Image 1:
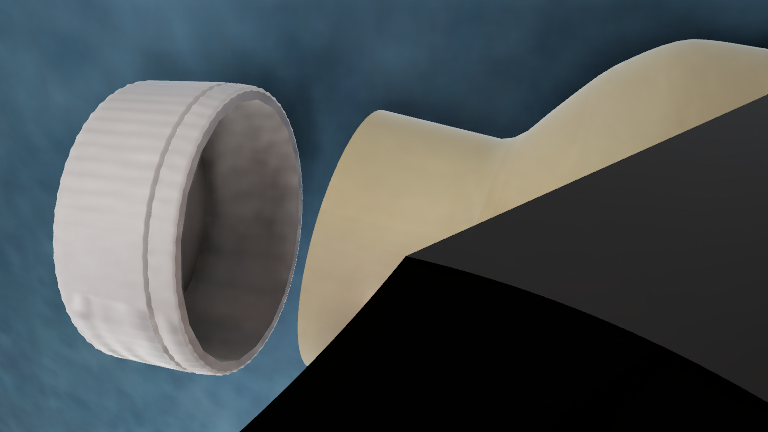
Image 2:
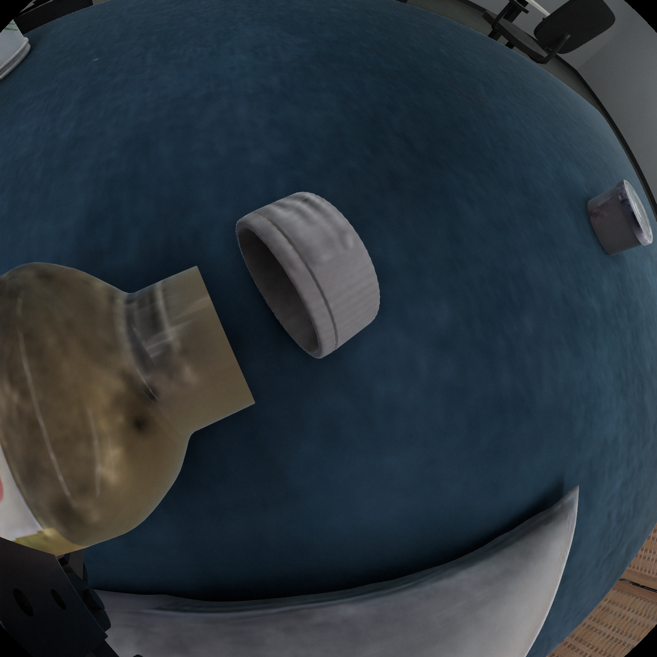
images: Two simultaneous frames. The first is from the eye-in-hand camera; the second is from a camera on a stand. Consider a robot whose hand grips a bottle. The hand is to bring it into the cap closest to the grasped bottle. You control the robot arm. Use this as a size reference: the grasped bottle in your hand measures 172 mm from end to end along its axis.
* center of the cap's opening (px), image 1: (248, 231)
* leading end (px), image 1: (351, 239)
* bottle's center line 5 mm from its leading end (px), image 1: (387, 249)
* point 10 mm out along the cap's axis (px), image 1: (314, 239)
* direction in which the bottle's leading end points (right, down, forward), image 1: [-0.94, -0.26, 0.23]
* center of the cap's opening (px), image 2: (275, 292)
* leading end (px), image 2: (223, 335)
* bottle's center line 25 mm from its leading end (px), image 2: (131, 377)
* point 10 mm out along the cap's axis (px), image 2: (241, 312)
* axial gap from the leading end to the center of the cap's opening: 16.6 mm
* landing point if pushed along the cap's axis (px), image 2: (281, 298)
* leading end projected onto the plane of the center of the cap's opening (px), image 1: (237, 226)

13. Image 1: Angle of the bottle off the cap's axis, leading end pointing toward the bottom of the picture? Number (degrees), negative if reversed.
-9

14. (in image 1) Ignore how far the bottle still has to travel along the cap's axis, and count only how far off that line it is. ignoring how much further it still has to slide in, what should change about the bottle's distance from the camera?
make it farther

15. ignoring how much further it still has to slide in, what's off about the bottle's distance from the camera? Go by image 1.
it's too close

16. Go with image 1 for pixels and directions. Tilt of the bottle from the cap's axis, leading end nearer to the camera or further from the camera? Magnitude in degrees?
nearer, 4°

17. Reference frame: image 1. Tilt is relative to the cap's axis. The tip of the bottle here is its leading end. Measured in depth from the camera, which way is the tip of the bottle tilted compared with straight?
Toward the camera

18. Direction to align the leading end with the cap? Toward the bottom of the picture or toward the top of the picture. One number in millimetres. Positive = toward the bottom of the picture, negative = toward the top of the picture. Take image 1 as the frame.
+0.5
